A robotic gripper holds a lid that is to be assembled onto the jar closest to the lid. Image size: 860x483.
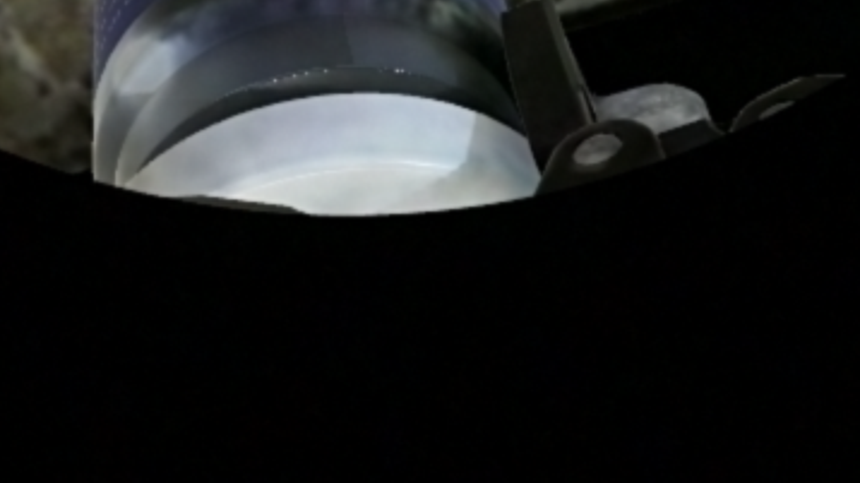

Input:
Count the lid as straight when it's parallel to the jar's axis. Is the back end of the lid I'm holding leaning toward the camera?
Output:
No.
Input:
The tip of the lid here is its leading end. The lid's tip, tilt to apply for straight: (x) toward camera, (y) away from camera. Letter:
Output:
y
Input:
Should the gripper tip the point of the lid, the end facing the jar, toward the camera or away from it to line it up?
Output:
Away from it
